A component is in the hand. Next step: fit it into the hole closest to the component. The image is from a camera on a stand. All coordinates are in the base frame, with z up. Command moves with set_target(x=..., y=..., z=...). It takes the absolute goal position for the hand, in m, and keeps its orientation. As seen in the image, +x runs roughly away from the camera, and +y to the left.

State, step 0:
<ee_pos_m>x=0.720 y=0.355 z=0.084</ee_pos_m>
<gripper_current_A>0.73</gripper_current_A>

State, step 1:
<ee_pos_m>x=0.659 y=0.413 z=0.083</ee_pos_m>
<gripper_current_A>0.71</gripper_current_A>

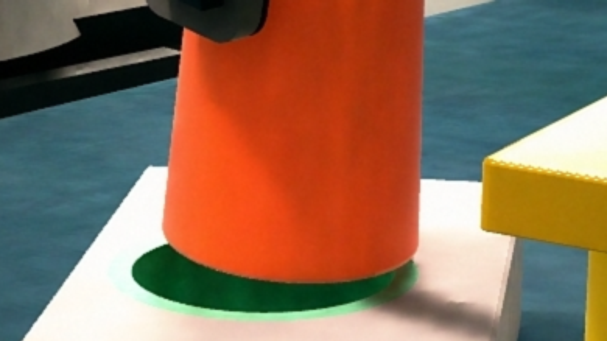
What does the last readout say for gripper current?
0.71 A
